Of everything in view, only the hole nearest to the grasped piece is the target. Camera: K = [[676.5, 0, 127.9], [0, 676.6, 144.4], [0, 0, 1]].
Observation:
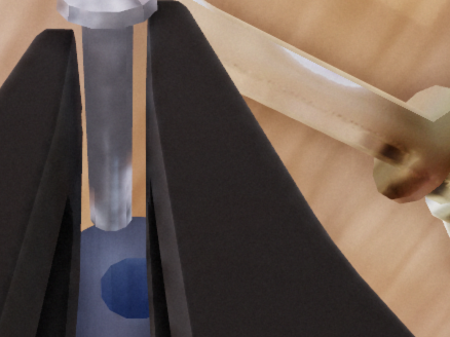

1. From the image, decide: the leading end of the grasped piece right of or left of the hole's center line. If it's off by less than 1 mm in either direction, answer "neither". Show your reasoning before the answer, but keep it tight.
Leading end at (111, 216), hole at (136, 287)
Gap along the axis ≈ 13.1 mm
Pushed straight in, it lands at (113, 286)
Its miss has a component of 22.7 px left
Scale that way ≈ 8.23 px/mm
Offset = 22.7 / 8.23 = 2.8 mm
Final answer: left

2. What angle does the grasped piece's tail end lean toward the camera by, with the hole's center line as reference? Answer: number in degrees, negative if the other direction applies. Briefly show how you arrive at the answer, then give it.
Leading end at (111, 216)
20 mm back along its center line: (108, 56)
If it were straight, that would be at (106, 67)
The difference has a component of 11.3 px away from the camera
At about 6.71 px/mm, that's 11.3 / 6.71 = 1.7 mm
Its tail end leans asin(1.7 / 20) = 5° that way, so its leading end points toward the camera
Final answer: -5

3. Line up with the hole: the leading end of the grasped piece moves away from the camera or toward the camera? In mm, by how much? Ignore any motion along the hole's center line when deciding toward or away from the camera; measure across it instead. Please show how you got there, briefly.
Leading end at (111, 216), hole at (136, 287)
Gap along the axis ≈ 13.1 mm
Pushed straight in, it lands at (113, 286)
Its miss has a component of 1.0 px away from the camera
Scale that way ≈ 6.9 px/mm
Offset = 1.0 / 6.9 = 0.1 mm
Final answer: toward, 0.1 mm
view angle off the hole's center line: 35 deg
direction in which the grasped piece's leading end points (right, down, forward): [0.00, 0.78, 0.62]
